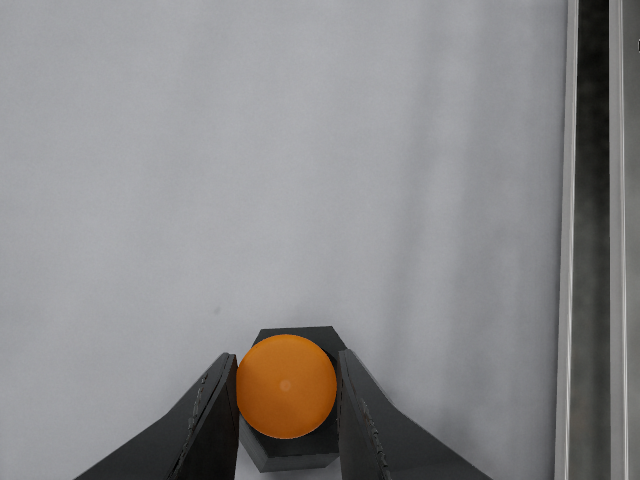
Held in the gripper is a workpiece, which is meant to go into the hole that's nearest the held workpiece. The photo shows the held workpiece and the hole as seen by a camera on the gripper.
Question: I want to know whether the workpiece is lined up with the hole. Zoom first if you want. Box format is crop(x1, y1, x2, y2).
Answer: crop(190, 270, 400, 480)
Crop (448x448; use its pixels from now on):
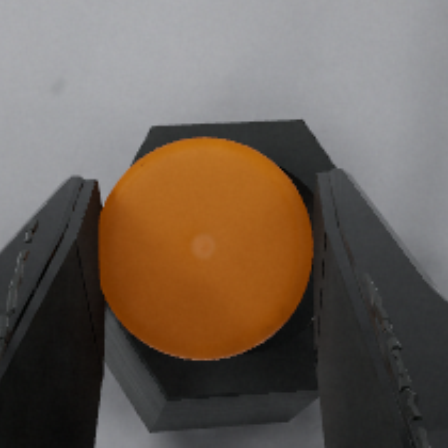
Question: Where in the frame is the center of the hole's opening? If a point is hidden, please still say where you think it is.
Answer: (238, 252)
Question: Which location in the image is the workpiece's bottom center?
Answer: (208, 250)
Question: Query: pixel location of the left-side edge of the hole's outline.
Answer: (139, 249)
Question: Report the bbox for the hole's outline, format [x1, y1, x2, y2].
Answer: [138, 156, 335, 354]
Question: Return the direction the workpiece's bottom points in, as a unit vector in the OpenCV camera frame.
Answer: [0.00, 0.24, 0.97]
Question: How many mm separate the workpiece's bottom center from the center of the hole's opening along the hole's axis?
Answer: Hard to tell from nearly end-on: probably 4 to 22 mm. A side view would help.
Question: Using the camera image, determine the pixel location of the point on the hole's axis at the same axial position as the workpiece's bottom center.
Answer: (254, 221)
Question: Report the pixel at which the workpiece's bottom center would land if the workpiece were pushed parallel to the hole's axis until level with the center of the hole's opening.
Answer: (195, 279)
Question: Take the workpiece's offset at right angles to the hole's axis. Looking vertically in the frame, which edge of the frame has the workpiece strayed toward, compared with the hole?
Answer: The bottom edge
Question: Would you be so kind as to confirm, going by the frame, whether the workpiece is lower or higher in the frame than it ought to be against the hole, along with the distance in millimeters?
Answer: Lower, 3 mm
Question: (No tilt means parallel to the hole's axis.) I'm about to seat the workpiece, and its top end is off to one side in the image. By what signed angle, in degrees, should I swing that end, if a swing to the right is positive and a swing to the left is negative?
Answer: 8°
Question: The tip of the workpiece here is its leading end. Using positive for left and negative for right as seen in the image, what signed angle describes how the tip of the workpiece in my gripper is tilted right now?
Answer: -8°
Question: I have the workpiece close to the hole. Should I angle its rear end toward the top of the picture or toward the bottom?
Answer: Top
